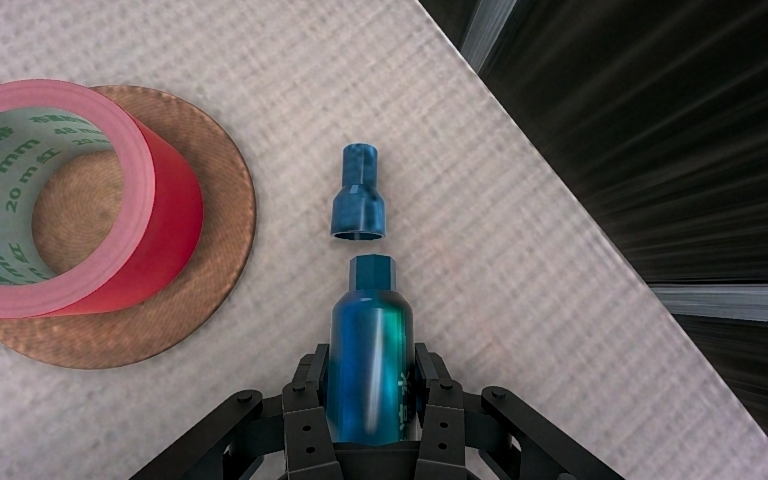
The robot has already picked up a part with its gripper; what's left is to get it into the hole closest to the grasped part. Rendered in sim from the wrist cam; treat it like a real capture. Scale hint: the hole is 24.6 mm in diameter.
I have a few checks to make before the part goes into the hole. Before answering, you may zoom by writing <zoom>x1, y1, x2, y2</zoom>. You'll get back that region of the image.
<zoom>250, 210, 490, 450</zoom>
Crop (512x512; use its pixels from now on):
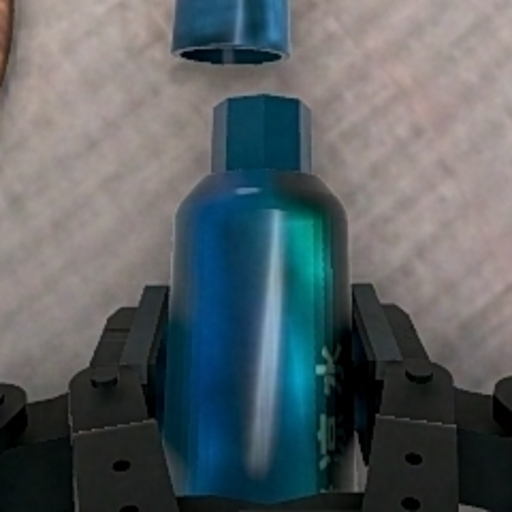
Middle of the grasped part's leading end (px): (262, 108)
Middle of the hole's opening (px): (231, 56)
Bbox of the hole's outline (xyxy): [180, 47, 282, 64]
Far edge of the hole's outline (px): (232, 64)
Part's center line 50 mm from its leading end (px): (260, 329)
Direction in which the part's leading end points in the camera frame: [0.00, -0.94, 0.34]
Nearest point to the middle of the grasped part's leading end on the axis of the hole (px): (230, 108)
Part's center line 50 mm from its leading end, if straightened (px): (258, 325)
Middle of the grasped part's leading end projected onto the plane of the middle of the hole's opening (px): (263, 57)

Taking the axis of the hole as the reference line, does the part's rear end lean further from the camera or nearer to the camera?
Nearer

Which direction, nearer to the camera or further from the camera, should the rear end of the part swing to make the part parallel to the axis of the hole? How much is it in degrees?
Further, 12°
